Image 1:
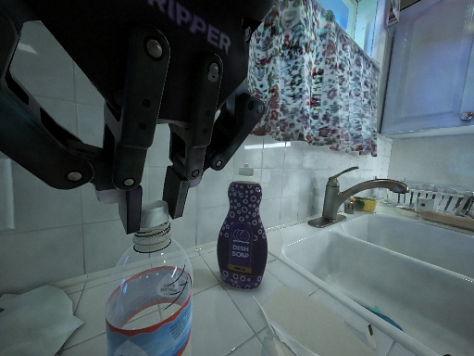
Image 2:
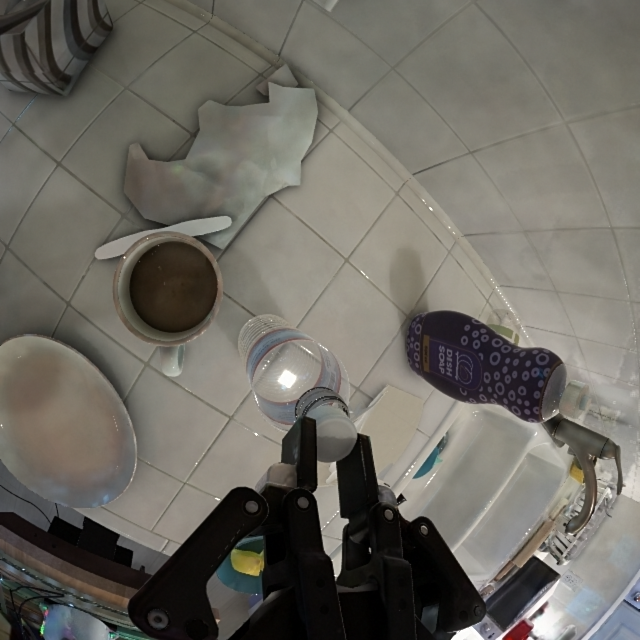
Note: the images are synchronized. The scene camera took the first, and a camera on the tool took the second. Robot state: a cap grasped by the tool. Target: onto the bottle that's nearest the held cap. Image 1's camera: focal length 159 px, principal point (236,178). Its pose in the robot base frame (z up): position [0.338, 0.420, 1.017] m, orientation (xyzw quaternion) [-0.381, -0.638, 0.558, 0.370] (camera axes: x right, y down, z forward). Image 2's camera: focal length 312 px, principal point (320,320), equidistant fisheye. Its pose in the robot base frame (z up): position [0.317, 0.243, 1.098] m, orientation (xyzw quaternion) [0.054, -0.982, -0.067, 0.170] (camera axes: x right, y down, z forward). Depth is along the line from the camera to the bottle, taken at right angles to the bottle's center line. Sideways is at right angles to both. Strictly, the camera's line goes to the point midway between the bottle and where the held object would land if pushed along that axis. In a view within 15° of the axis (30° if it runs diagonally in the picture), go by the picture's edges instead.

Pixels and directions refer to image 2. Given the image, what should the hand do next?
Swing the cap's tail end 4° away from the viewer, pivoting on its leading end. Move the cap 4 mm to the right. Then slide it straight on.
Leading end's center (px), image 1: (151,220)
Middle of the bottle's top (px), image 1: (152,222)
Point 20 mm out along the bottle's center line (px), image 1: (152,197)
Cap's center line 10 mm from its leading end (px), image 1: (149,208)
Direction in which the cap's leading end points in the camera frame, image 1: [0.01, 0.99, 0.14]
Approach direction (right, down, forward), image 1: [-0.05, 0.99, 0.10]
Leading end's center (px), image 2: (324,429)
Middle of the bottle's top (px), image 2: (328,422)
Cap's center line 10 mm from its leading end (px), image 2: (330,438)
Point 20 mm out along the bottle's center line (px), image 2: (344,441)
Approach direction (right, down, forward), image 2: [-0.33, -0.15, 0.93]
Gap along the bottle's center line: 3 mm
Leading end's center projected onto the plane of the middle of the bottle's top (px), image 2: (322,426)
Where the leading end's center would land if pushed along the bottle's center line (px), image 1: (151,224)
